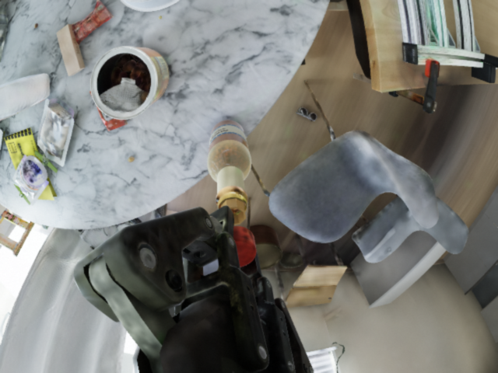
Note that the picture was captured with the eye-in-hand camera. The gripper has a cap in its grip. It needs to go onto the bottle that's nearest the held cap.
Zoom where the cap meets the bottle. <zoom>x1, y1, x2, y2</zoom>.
<zoom>180, 170, 280, 270</zoom>
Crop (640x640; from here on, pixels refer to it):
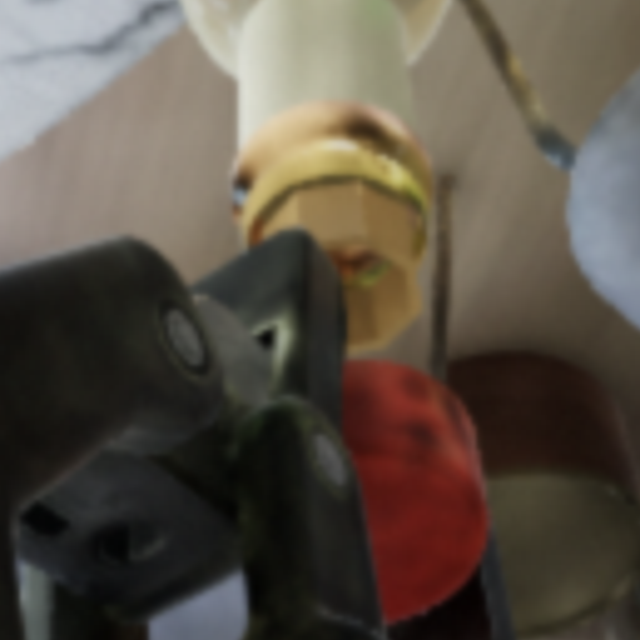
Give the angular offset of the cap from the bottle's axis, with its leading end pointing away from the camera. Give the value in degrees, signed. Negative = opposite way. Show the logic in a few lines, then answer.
Leading end at (357,454)
10 mm back along its center line: (363,519)
If it were straight, that would be at (365,530)
The difference has a component of 10.2 px closer to the camera
At about 6.31 px/mm, that's 10.2 / 6.31 = 1.6 mm
Its rear end leans asin(1.6 / 10) = 9° that way, so its leading end points farther from the camera
Final answer: 9
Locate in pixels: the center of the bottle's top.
(343,298)
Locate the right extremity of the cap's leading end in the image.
(476,443)
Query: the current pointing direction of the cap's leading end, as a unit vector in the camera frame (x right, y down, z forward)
[-0.11, -0.42, 0.90]
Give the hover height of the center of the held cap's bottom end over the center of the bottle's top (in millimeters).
26.6
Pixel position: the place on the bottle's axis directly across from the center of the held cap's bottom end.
(360,468)
